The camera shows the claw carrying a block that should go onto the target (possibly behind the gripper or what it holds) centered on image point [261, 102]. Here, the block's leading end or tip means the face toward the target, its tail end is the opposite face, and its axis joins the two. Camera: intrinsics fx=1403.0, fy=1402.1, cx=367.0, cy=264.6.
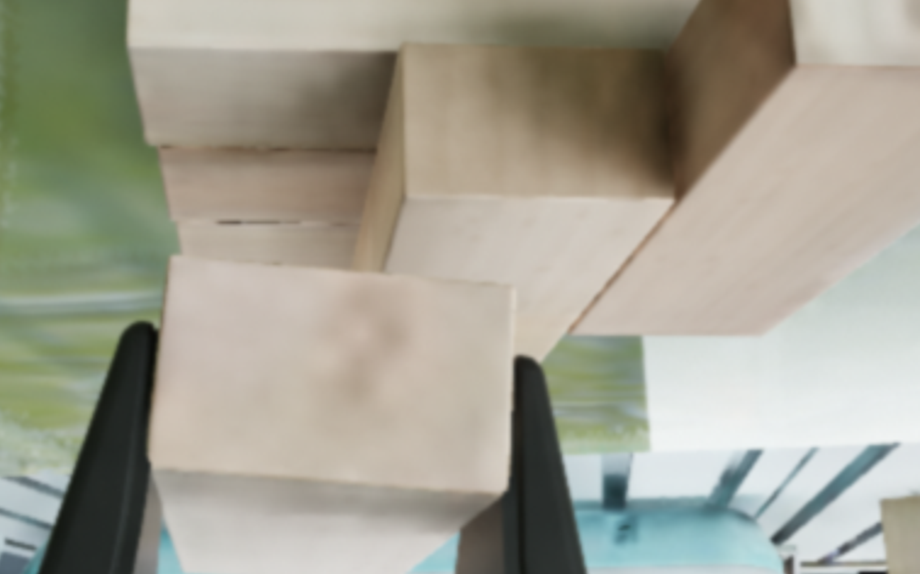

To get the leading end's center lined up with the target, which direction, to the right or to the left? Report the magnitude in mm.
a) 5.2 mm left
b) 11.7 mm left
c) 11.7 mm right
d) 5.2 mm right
a
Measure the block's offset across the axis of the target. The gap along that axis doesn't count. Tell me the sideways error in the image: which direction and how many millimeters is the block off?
Right, 5.2 mm
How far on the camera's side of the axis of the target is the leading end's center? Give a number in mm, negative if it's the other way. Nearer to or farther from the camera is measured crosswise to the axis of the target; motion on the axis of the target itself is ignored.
-1.8
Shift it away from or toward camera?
Toward
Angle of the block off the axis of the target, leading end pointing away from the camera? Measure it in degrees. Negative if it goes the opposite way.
0
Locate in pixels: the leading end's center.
(313, 386)
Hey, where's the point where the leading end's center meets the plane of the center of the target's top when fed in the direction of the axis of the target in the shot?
(313, 110)
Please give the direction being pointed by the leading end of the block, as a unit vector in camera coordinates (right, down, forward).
[0.06, -0.95, 0.31]
